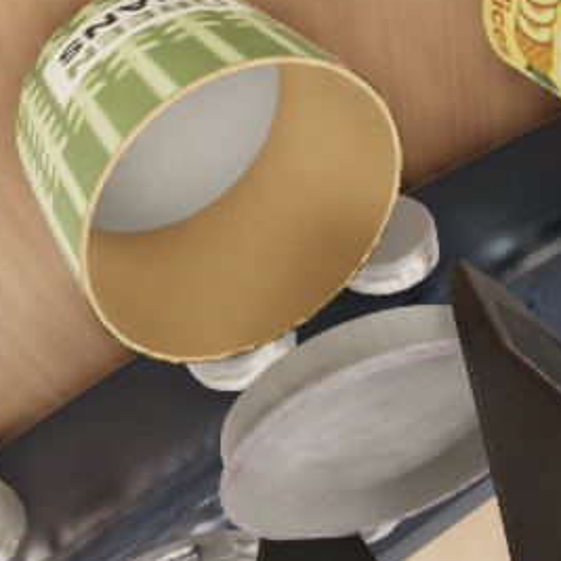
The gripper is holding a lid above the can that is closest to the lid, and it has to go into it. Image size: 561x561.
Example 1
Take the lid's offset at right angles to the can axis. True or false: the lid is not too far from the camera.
False
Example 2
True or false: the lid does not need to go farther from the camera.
True
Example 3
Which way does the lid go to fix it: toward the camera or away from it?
Toward the camera, 31.5 mm.
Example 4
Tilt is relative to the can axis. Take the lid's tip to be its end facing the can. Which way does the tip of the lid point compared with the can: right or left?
Right
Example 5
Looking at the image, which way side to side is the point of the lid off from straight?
Right
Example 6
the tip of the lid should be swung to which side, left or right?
left
